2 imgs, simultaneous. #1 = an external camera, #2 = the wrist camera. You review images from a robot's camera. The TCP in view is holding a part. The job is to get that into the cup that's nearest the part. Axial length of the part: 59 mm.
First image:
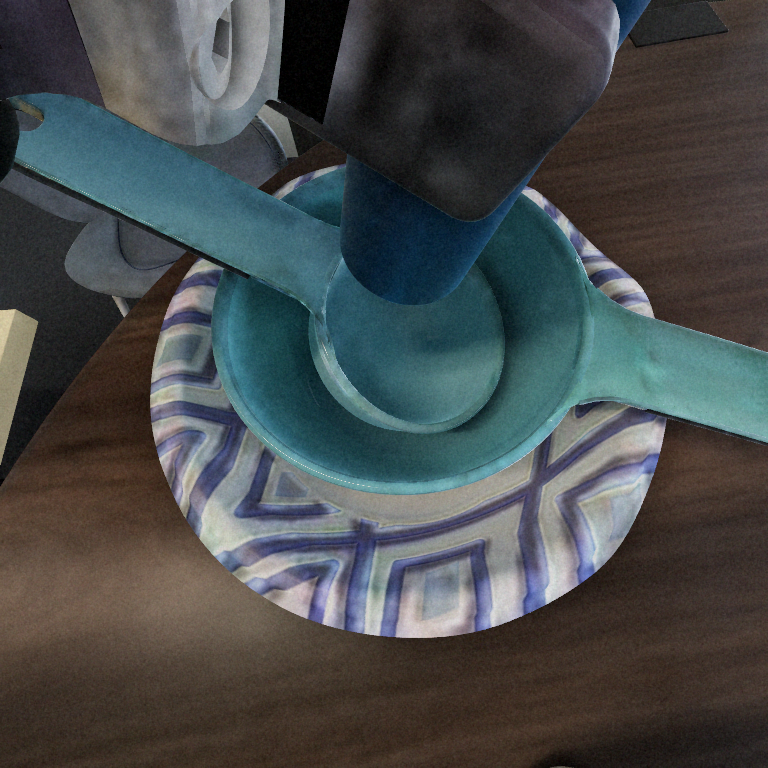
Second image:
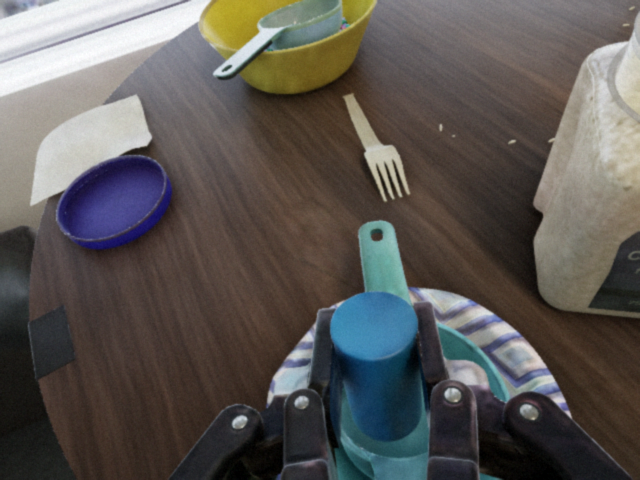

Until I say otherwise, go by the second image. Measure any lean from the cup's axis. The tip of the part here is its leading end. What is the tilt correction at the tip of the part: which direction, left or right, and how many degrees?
Left, 2.2°
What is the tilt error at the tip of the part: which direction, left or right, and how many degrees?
Right, 2.2°
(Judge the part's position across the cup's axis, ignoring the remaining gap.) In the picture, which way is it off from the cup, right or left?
left
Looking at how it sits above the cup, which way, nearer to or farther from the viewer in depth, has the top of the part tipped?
Away from the viewer
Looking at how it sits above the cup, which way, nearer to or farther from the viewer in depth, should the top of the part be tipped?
Toward the viewer
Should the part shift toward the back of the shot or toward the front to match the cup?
Toward the back
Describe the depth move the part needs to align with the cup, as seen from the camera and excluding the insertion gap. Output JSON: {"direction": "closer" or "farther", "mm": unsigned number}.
{"direction": "farther", "mm": 2}
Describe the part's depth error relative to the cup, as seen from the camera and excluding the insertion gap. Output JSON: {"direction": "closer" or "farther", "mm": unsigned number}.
{"direction": "closer", "mm": 2}
